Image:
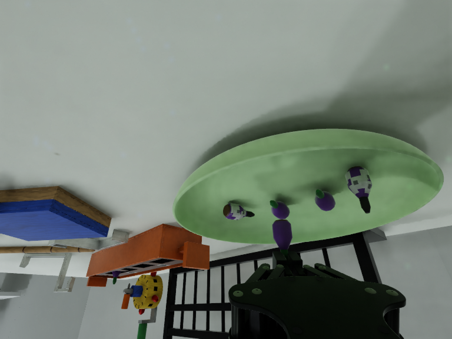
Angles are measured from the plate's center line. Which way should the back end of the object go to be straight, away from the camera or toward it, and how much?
Toward the camera, 7 degrees.
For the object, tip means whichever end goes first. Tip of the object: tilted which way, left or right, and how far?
3° to the right
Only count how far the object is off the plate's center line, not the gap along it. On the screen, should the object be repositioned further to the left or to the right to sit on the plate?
It should be repositioned further to the right.
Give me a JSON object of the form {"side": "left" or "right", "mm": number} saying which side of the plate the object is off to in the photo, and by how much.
{"side": "left", "mm": 9.8}
